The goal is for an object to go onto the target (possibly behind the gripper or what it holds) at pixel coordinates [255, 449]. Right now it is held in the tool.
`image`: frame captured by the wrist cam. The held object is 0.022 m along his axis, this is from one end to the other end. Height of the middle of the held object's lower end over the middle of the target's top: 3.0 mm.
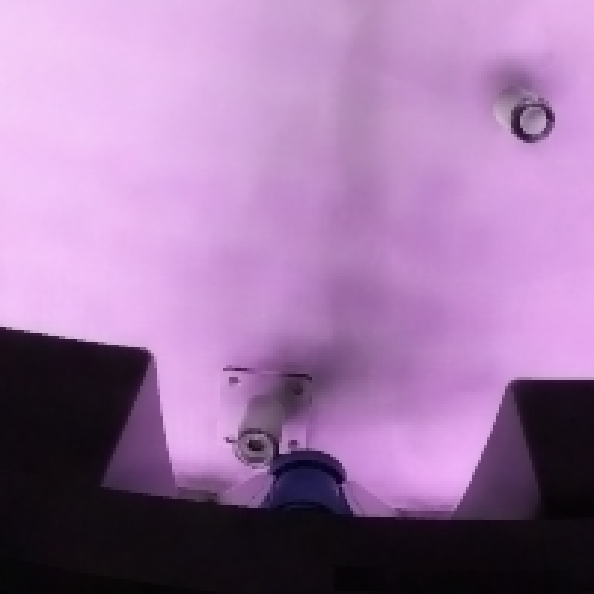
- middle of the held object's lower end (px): (307, 479)
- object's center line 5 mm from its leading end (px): (306, 496)
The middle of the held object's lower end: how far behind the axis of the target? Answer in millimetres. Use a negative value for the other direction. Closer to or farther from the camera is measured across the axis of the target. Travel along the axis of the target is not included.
2.8
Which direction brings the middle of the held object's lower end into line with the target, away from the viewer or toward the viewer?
toward
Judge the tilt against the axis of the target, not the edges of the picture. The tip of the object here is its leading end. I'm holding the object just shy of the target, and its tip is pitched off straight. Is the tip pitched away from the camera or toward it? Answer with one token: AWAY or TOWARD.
TOWARD
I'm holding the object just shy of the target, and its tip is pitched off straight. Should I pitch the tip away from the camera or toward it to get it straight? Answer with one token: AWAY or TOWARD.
AWAY
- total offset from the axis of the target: 10.3 mm
